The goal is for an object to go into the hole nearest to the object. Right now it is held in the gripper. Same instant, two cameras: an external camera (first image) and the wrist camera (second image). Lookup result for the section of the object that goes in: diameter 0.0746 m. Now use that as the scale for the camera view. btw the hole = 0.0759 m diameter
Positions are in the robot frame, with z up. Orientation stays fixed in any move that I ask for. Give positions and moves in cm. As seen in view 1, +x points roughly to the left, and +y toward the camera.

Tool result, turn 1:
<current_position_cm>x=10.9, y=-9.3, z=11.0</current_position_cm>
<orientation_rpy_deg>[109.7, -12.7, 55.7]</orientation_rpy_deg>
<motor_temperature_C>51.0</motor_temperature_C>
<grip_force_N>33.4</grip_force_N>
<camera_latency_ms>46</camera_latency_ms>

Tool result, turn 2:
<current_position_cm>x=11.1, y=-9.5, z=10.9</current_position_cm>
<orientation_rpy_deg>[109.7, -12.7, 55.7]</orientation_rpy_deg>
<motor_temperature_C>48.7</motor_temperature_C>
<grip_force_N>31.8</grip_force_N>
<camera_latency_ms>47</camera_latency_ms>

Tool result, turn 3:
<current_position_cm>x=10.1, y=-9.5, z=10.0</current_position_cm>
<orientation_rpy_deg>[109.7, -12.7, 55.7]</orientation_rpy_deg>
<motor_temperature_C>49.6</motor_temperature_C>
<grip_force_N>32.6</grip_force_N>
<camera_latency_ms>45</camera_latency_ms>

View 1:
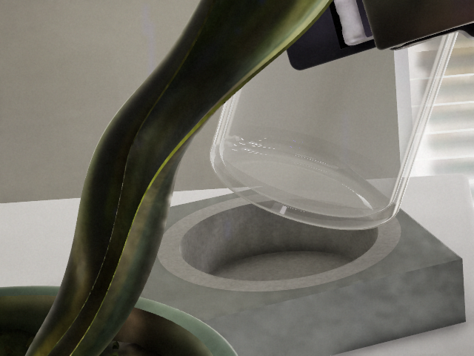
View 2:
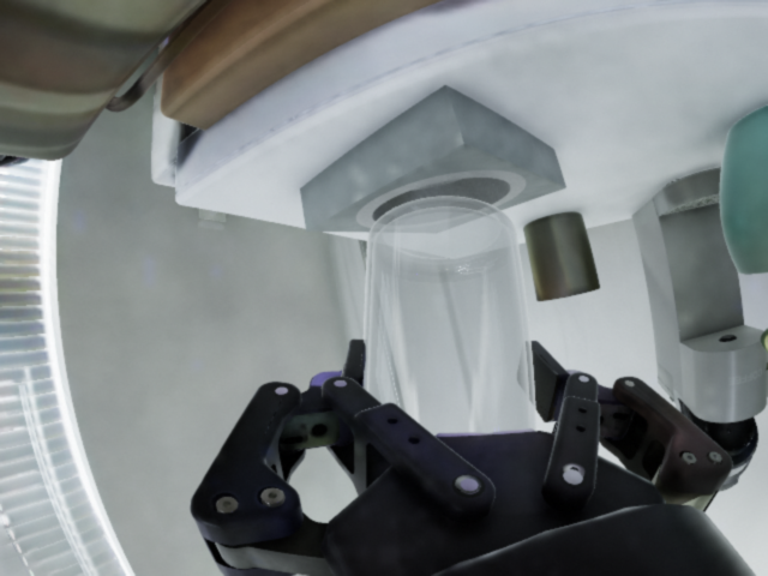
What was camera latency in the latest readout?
45 ms
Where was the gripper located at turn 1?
x=10.9, y=-9.3, z=11.0
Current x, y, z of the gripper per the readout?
x=10.1, y=-9.5, z=10.0
